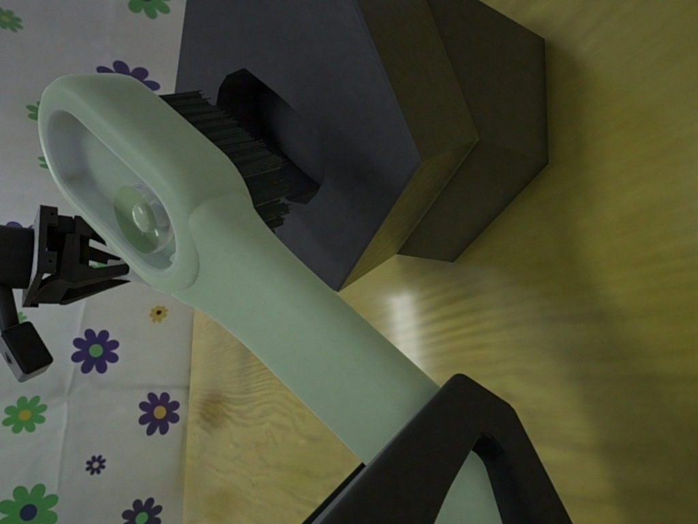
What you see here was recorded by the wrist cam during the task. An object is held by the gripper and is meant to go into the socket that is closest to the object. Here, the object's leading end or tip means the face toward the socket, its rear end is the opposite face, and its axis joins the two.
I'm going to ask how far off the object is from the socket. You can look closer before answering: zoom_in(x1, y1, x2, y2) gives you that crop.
zoom_in(0, 0, 400, 400)
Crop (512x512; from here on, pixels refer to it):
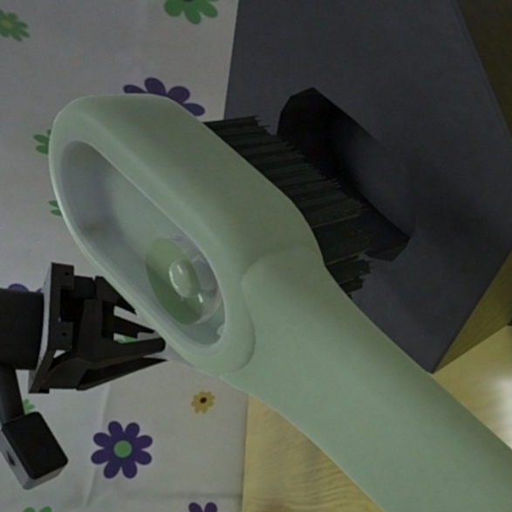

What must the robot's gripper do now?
Tilt the object's rear end 5° away from the viewer, pivoting on its leading end. Shift the object 5.6 mm toward the top of the picture and 6.3 mm away from the viewer. Then guide it straight in.
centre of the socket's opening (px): (341, 175)
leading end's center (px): (295, 208)
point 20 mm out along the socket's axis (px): (284, 187)
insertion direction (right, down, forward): [0.61, -0.36, 0.70]
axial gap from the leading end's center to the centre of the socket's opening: 23.0 mm
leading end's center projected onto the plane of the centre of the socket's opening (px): (361, 192)
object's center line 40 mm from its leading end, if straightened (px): (133, 248)
